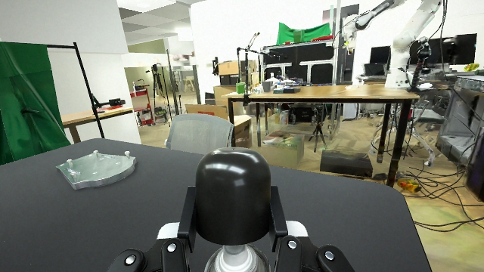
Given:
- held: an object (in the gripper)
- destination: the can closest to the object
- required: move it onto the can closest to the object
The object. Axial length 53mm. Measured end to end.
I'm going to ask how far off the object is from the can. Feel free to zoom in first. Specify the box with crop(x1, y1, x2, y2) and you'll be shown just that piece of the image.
crop(170, 112, 330, 272)
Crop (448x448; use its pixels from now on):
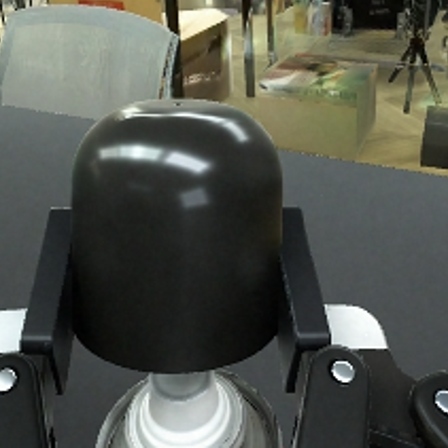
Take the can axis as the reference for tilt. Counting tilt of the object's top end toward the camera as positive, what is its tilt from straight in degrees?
-13°
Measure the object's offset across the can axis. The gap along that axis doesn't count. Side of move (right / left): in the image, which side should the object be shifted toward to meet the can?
Left
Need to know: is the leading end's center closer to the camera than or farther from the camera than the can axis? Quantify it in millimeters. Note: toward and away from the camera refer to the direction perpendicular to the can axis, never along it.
Farther, 4.6 mm
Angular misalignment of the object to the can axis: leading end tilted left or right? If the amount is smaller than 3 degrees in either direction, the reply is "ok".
Left
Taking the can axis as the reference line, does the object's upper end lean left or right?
Right
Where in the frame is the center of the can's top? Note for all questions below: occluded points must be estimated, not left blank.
(180, 373)
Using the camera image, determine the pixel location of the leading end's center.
(177, 309)
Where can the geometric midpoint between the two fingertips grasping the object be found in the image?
(177, 224)
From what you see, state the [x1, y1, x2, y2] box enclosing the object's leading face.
[71, 264, 281, 374]
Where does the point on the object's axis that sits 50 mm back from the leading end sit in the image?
(177, 116)
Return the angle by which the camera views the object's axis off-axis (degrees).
62 degrees
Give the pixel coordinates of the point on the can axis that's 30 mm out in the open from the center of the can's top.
(170, 276)
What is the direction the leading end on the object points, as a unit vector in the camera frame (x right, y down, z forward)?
[-0.01, 1.00, 0.09]
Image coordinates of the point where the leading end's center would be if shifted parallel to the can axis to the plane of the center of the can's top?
(182, 358)
